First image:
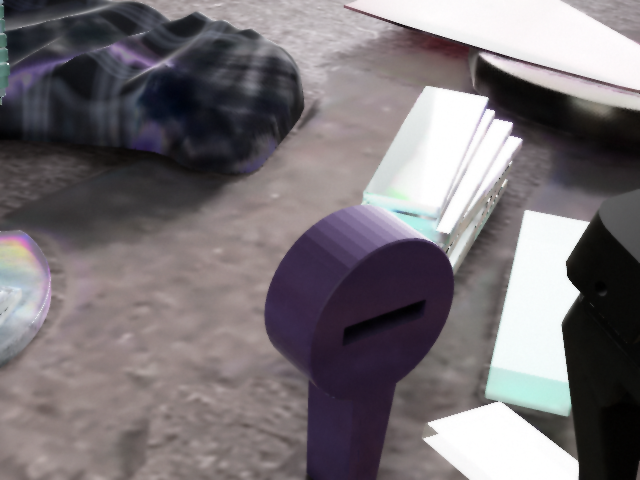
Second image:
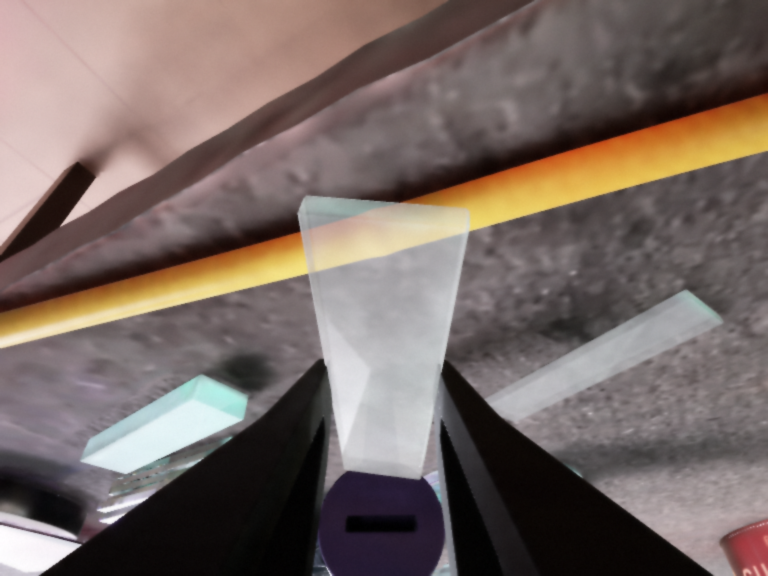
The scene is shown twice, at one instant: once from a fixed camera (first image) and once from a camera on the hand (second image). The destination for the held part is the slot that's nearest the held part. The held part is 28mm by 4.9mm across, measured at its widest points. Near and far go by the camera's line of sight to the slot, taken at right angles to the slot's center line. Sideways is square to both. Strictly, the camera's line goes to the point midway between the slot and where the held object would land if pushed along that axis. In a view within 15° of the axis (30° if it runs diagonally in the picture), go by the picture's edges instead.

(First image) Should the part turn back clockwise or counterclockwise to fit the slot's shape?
counterclockwise

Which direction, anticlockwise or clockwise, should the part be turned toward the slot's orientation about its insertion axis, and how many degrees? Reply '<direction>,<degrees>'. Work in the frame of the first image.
anticlockwise,8

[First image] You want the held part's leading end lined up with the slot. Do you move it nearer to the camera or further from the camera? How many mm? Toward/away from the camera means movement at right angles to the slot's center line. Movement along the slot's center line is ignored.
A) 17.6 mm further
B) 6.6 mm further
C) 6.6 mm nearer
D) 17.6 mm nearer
C

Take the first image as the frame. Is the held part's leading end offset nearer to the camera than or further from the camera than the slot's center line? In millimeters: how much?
Further, 6.6 mm

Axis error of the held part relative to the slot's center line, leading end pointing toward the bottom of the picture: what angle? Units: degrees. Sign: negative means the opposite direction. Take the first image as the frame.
0

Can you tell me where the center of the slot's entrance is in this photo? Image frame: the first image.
(385, 322)

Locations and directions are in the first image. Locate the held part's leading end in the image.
(461, 418)

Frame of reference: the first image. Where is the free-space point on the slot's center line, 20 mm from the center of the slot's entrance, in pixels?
(431, 359)

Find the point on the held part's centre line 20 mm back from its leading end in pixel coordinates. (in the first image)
(514, 462)

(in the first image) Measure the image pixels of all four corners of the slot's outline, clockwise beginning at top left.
(344, 327), (426, 298), (423, 316), (342, 346)

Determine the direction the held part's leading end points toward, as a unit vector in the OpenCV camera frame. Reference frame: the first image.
[-0.59, -0.44, 0.67]

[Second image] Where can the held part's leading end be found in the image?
(382, 468)

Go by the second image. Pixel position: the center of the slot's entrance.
(381, 523)

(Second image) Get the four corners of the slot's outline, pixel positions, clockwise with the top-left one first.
(345, 515), (416, 514), (417, 531), (345, 532)

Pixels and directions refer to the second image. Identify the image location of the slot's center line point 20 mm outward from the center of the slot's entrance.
(381, 509)

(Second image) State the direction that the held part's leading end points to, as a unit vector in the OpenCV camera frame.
[0.00, 0.66, 0.75]

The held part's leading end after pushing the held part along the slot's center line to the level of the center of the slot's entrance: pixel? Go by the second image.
(382, 498)

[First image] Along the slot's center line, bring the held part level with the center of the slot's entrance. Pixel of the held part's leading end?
(379, 351)

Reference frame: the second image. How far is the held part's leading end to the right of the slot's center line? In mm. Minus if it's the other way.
0.2
